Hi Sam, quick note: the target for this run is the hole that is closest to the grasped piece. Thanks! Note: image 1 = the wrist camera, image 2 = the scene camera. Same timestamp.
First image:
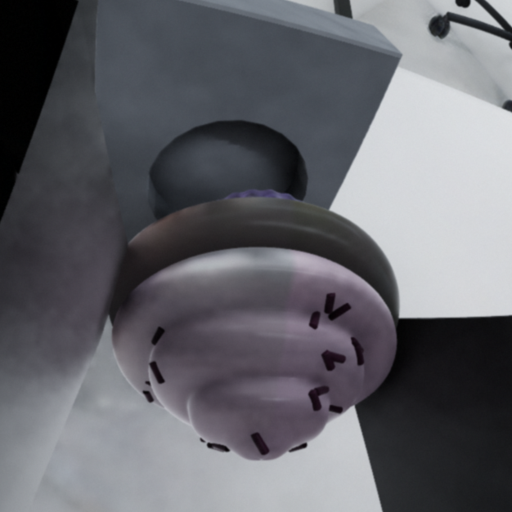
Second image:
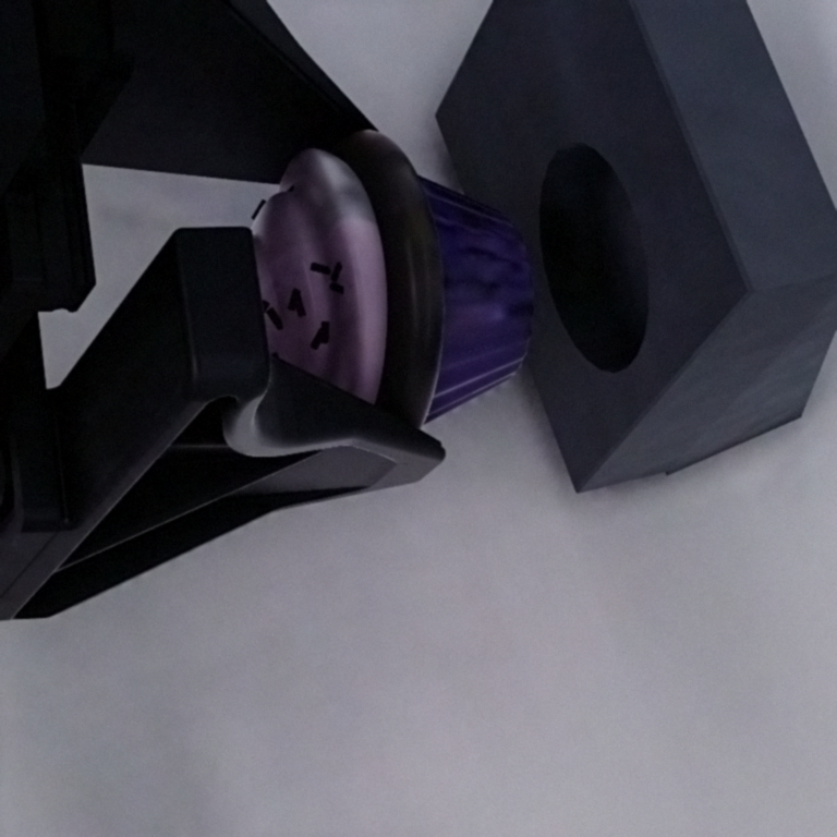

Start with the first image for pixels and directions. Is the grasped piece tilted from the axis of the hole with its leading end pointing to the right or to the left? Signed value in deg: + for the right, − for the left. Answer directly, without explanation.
6

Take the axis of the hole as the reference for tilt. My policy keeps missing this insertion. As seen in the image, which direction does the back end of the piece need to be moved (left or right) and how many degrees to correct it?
Right, 6 degrees

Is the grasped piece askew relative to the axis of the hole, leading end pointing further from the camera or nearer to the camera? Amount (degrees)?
7° further

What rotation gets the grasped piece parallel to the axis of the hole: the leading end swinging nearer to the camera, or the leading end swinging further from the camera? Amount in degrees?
7° nearer

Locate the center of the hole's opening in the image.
(228, 190)

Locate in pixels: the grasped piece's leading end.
(257, 241)

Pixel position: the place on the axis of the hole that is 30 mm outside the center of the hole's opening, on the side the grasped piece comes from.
(240, 279)

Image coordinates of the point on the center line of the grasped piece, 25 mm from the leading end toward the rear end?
(259, 324)

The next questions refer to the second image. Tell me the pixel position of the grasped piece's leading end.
(502, 296)

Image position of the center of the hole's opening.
(591, 258)

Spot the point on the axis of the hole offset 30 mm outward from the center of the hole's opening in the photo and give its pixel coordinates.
(436, 290)

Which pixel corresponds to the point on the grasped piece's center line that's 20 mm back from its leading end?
(394, 300)

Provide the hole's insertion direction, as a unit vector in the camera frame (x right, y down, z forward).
[0.91, -0.21, 0.35]

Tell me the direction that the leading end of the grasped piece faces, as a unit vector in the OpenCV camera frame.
[0.93, -0.05, 0.36]

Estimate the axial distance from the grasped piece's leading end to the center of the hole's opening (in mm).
20

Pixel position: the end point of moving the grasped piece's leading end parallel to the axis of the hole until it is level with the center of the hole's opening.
(603, 275)

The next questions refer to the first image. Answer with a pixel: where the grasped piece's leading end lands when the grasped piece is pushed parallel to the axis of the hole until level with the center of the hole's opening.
(246, 187)
